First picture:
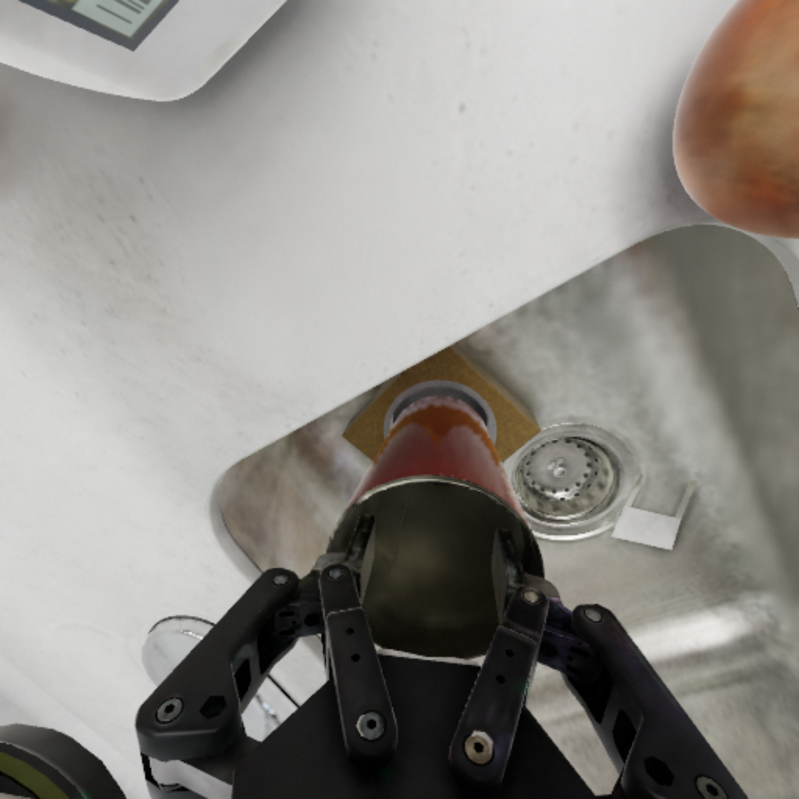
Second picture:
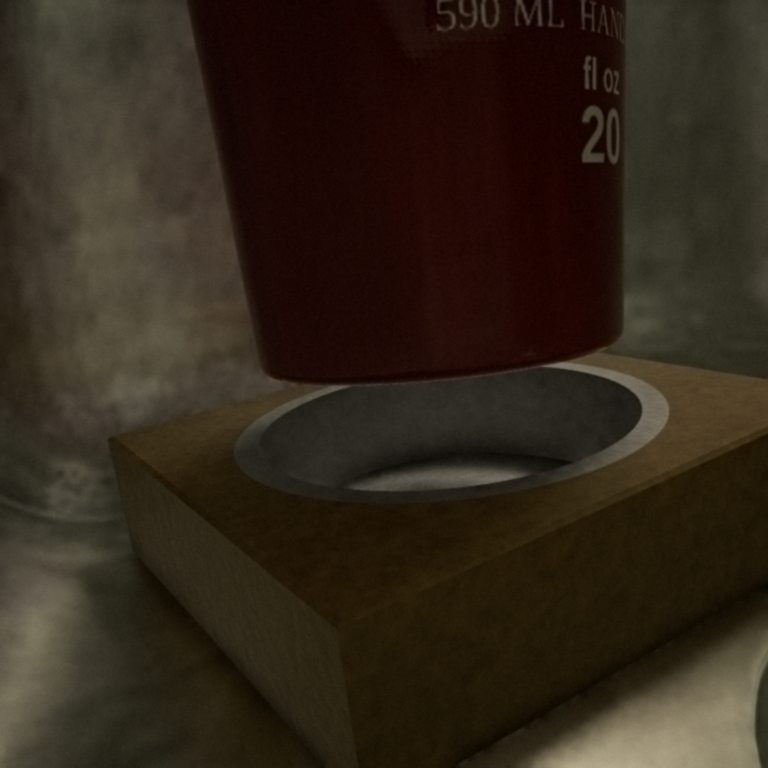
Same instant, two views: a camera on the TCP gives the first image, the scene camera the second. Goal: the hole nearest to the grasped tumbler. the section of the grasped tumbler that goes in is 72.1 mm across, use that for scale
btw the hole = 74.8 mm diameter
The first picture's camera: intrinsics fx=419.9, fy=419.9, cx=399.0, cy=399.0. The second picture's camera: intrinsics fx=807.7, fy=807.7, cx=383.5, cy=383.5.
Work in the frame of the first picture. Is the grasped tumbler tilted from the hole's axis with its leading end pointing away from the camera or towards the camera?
away

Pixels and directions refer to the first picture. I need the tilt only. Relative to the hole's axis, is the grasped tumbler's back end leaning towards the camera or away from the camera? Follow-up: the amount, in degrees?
6° towards

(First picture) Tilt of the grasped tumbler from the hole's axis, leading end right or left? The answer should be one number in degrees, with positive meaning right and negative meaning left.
1

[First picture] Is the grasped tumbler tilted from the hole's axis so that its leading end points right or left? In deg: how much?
1° right

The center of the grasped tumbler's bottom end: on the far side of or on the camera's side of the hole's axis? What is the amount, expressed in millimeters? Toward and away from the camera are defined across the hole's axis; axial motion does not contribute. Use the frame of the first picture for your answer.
0.2 mm to the far side

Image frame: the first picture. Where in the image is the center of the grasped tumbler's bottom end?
[439, 441]

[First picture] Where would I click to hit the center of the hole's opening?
[439, 433]

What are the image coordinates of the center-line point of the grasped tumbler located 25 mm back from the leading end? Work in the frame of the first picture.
[438, 455]

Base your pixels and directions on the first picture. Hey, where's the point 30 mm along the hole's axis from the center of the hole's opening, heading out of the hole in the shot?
[438, 453]

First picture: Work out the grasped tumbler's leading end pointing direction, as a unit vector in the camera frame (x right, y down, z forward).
[0.11, -0.29, 0.95]

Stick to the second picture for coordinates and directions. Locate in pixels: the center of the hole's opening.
[445, 415]

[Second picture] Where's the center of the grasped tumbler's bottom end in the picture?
[439, 353]

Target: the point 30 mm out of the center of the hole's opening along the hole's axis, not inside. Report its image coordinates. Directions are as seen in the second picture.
[428, 265]

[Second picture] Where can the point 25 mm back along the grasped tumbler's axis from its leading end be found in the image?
[426, 223]

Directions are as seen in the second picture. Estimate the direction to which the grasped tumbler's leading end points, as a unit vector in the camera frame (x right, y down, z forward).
[0.11, 0.98, 0.16]

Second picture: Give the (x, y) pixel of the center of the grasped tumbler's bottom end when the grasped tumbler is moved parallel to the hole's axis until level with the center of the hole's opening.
[446, 415]

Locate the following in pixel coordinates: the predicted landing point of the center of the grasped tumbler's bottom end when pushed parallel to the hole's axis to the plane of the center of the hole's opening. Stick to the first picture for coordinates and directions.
[439, 433]
